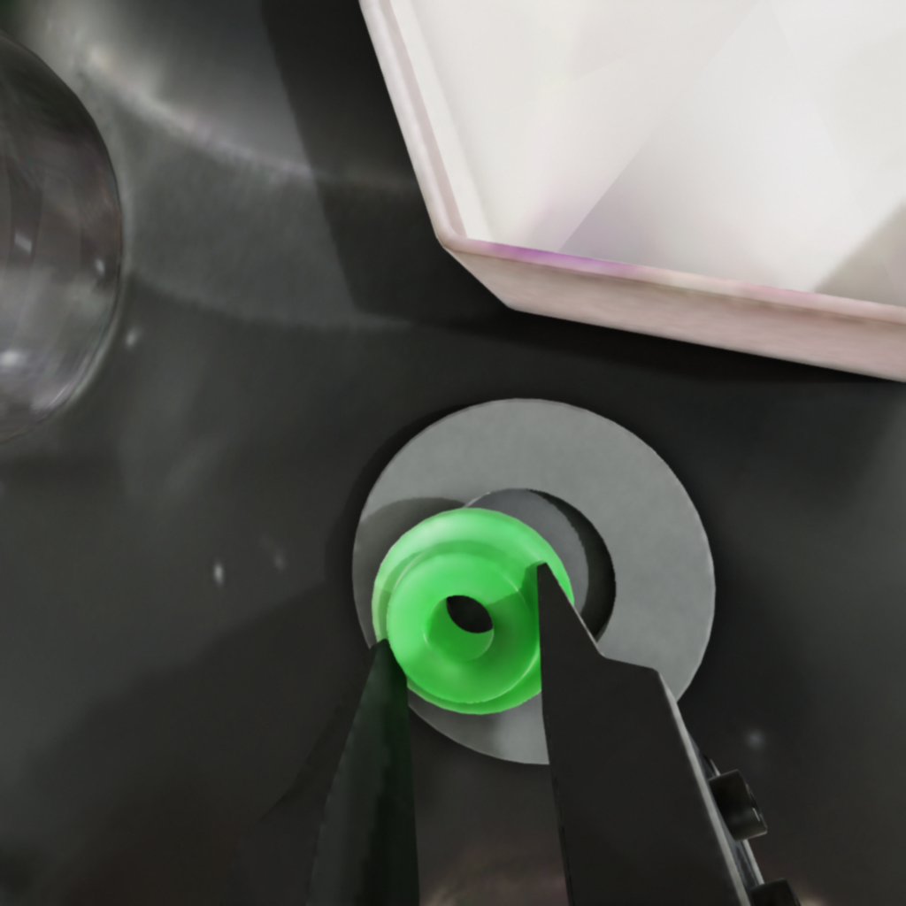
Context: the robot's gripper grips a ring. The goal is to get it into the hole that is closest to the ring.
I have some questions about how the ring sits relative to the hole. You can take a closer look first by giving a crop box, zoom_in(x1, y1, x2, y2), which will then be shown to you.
zoom_in(240, 300, 690, 750)
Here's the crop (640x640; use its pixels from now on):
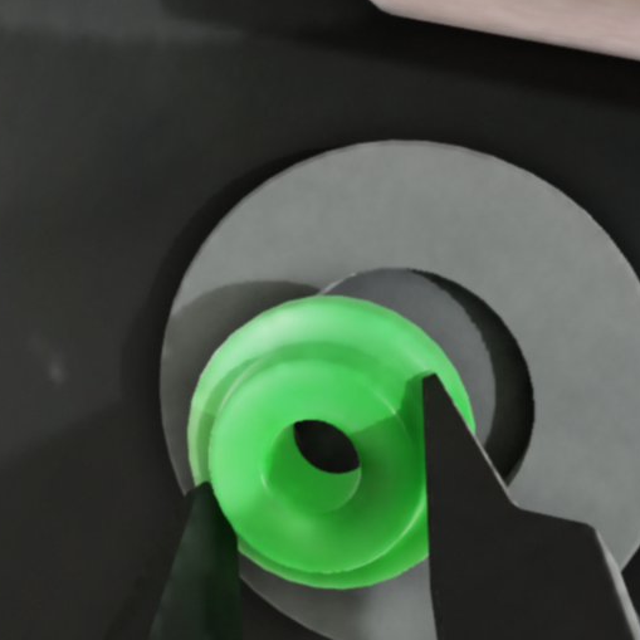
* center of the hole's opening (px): (396, 401)
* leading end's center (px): (334, 432)
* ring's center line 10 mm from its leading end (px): (317, 459)
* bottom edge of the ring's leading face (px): (335, 567)
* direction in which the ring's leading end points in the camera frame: [0.22, -0.07, 0.97]
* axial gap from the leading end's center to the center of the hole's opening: 14 mm
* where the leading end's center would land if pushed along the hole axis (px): (361, 406)
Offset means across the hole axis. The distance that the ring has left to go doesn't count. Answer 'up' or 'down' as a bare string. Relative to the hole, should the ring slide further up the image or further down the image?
up
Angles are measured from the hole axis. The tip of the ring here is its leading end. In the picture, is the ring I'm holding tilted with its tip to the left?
Yes
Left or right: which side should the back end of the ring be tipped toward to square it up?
Left
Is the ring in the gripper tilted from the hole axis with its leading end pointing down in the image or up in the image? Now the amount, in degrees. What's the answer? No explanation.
3 deg up
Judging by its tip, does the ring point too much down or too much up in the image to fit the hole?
up
